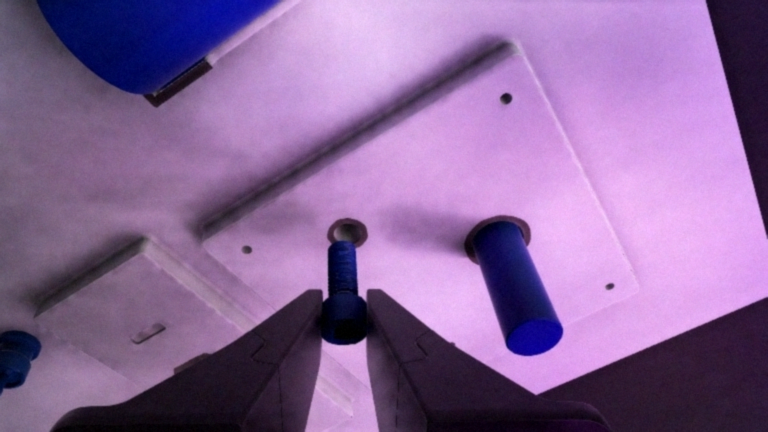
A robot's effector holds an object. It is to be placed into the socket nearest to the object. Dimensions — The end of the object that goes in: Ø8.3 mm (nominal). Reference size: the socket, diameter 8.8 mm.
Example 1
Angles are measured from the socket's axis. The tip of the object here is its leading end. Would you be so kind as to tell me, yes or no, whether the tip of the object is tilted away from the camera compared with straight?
No
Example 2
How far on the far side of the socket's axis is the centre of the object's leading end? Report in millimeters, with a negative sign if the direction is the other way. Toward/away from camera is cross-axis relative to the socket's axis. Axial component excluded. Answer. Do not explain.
-5.1
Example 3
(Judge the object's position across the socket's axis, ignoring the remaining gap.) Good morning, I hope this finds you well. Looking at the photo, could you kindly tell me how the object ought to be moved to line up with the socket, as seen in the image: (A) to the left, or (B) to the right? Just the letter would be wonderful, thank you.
B
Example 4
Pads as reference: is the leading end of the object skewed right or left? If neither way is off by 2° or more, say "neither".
left
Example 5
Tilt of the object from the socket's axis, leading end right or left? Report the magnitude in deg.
right, 1°
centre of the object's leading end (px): [341, 249]
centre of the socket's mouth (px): [347, 234]
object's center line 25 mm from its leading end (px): [344, 322]
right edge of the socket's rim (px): [361, 233]
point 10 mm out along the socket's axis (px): [349, 256]
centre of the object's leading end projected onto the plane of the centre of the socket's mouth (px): [340, 222]
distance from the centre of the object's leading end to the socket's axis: 5.5 mm
